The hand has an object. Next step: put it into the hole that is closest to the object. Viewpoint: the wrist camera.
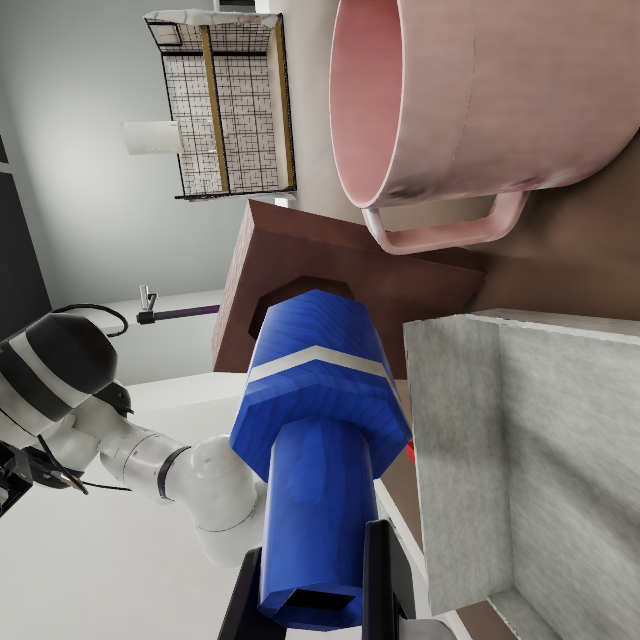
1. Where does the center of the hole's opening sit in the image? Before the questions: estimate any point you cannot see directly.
[305, 321]
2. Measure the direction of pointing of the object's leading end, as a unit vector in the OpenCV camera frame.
[-0.02, -0.59, 0.81]
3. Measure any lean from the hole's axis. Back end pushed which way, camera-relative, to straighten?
Away from the camera.
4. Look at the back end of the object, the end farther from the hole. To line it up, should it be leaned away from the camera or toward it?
Away
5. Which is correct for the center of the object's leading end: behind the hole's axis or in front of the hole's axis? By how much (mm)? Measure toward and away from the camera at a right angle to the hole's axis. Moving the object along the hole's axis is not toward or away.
12.3 mm in front
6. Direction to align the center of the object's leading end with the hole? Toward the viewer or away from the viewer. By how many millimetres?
12.3 mm away
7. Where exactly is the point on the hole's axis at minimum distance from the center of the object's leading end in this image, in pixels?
[317, 357]
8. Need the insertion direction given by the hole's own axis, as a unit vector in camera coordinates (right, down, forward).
[-0.24, -0.68, 0.69]
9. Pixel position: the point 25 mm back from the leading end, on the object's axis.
[318, 376]
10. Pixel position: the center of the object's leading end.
[318, 341]
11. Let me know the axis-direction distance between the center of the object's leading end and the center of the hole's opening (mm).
28.7
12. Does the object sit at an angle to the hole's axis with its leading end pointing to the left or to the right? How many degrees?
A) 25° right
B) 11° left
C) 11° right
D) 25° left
C
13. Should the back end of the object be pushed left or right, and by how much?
Right, 11°
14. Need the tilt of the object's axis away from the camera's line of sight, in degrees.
40
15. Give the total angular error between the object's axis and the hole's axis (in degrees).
15
